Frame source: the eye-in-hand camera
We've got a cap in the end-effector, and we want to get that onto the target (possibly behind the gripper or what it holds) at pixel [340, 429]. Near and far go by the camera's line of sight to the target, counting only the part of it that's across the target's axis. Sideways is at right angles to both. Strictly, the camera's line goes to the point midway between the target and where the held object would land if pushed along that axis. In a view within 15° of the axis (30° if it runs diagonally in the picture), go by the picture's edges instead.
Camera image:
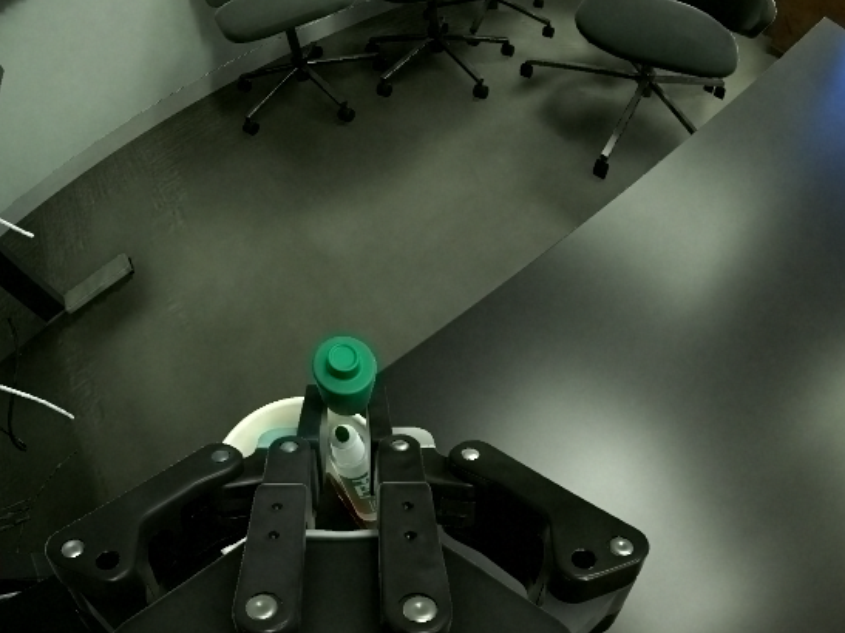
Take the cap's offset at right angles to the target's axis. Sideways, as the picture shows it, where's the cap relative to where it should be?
Too far right
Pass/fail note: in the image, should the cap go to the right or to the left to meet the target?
To the left
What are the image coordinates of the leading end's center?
[345, 393]
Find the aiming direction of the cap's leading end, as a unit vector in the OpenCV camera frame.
[0.01, 0.56, 0.83]
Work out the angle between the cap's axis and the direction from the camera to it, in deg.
22 deg
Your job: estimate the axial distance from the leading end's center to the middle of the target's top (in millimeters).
27.3 mm
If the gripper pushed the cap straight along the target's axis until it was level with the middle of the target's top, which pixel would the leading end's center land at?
[359, 418]
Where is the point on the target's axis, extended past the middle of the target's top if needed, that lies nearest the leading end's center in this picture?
[322, 406]
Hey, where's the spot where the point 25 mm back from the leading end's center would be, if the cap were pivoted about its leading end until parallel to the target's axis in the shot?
[328, 361]
